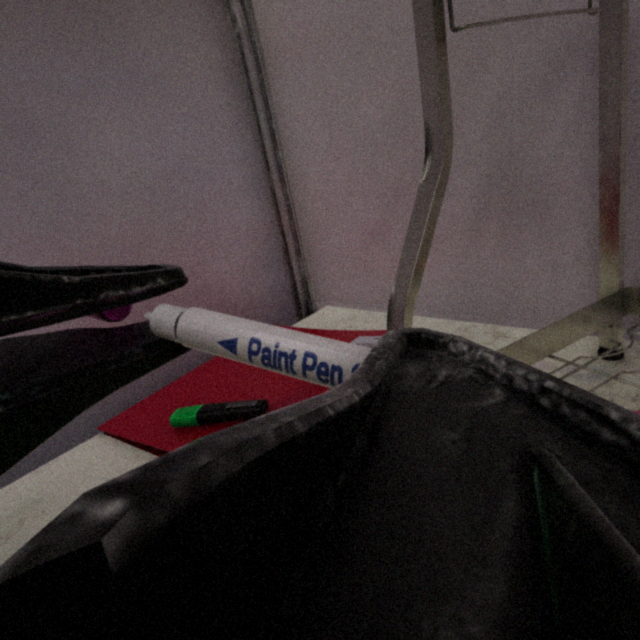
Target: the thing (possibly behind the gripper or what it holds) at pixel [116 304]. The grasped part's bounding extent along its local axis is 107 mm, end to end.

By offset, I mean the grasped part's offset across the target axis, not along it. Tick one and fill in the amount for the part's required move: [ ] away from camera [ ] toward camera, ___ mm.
Away from camera, 7.8 mm
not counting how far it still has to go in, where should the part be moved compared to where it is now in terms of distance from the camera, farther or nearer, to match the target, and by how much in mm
farther, 7.8 mm
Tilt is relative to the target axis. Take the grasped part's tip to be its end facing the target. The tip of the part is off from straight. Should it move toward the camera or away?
away
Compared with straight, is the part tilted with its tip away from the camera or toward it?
It's tilted with its tip toward the camera.
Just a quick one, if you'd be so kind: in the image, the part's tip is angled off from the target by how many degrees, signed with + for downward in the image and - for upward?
-1.9°
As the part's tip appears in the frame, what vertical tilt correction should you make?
Tip tilted down
